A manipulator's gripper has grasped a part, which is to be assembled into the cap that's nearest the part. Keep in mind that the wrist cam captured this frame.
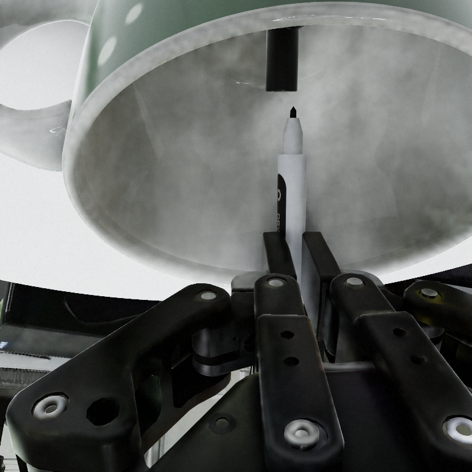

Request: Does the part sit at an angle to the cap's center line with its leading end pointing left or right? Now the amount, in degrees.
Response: left, 1°
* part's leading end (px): [293, 105]
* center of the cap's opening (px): [281, 91]
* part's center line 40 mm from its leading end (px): [291, 223]
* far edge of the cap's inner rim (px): [281, 91]
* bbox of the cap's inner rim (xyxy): [269, 91, 293, 91]
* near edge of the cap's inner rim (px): [281, 91]
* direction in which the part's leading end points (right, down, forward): [0.00, -0.98, -0.19]
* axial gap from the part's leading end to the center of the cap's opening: 4 mm
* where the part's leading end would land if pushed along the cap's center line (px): [293, 92]
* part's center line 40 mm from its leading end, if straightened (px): [289, 221]
